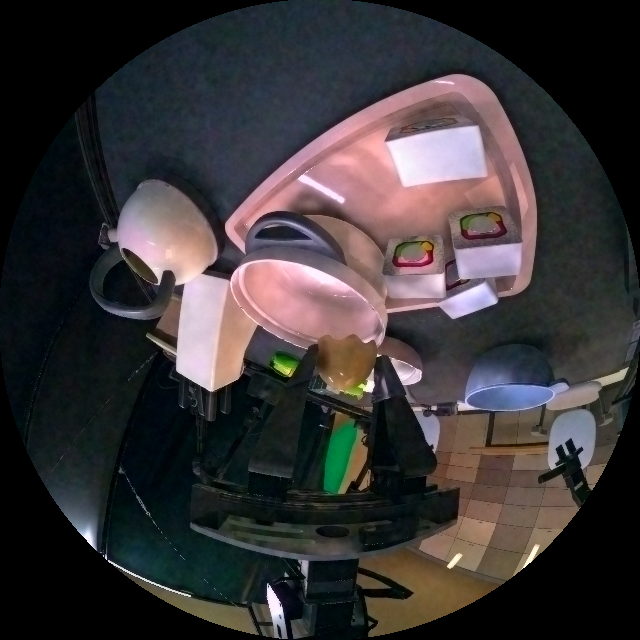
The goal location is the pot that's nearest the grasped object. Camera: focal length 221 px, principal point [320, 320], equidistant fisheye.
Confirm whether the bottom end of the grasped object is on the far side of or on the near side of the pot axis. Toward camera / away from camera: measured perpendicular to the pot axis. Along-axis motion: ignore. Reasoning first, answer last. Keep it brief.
Leading end at [346, 340], pot at [302, 319]
Gap along the axis ≈ 6.5 mm
Pushed straight in, it lands at [348, 331]
Its miss has a component of 4.2 px to the near side
Scale that way ≈ 0.64 px/mm
Offset = 4.2 / 0.64 = 6.6 mm
=> near side

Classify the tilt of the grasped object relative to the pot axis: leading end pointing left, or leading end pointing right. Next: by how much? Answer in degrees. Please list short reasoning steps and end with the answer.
Leading end at [346, 340]
30 mm back along its center line: [338, 384]
If it were straight, that would be at [332, 382]
The difference has a component of 6.1 px right
At about 1.59 px/mm, that's 6.1 / 1.59 = 3.8 mm
Its tail end leans asin(3.8 / 30) = 7° that way, so its leading end points left
=> left, 7°

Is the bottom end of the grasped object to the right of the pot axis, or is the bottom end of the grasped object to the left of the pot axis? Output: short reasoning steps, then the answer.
Leading end at [346, 340], pot at [302, 319]
Gap along the axis ≈ 6.5 mm
Pushed straight in, it lands at [348, 331]
Its miss has a component of 47.8 px right
Scale that way ≈ 1.44 px/mm
Offset = 47.8 / 1.44 = 33.2 mm
=> right
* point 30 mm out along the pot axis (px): [286, 357]
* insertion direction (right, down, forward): [0.32, -0.83, 0.45]
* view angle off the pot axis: 65°
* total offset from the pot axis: 33.7 mm
